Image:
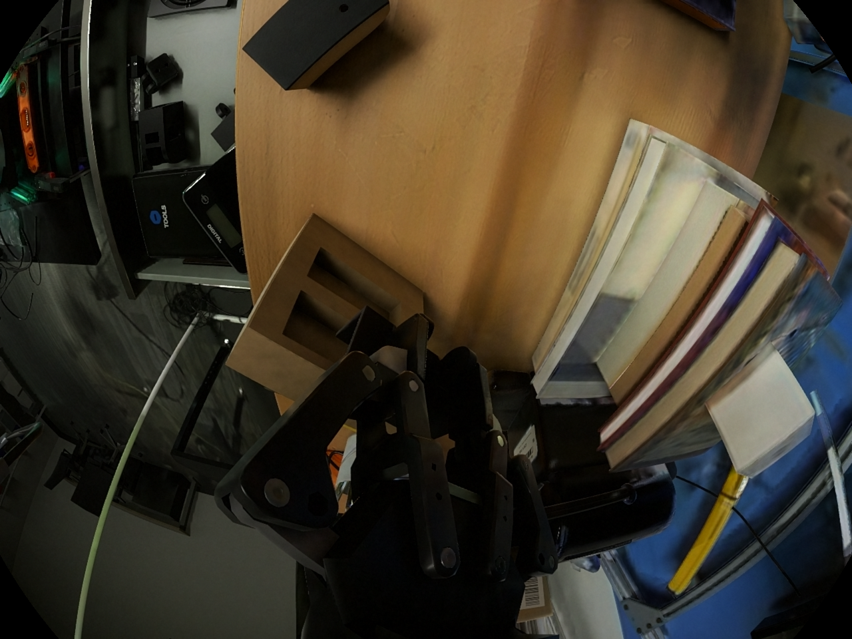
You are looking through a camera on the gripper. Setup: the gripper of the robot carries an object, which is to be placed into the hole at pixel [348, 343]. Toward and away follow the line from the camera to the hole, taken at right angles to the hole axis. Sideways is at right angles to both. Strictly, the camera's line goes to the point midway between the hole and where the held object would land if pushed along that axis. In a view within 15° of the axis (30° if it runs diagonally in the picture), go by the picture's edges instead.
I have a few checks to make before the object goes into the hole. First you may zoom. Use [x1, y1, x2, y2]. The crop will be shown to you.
[150, 220, 520, 590]
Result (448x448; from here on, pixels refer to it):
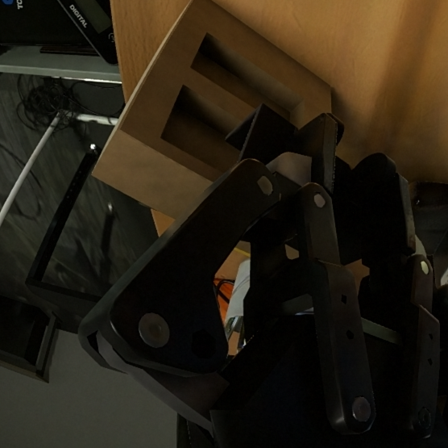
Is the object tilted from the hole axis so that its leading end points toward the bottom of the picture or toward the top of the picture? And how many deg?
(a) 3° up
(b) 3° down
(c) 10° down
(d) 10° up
a
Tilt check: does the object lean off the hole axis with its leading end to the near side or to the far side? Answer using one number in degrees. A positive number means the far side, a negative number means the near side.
+7
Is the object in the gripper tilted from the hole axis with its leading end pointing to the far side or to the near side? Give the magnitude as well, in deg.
far side, 7°
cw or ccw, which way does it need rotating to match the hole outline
ccw
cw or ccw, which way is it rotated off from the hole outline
cw
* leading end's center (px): (280, 206)
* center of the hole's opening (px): (240, 149)
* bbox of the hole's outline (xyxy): [160, 83, 302, 214]
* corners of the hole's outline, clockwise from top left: (182, 83), (302, 157), (300, 214), (160, 137)
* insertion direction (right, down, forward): [-0.68, 0.57, 0.46]
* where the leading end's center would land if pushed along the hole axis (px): (275, 210)
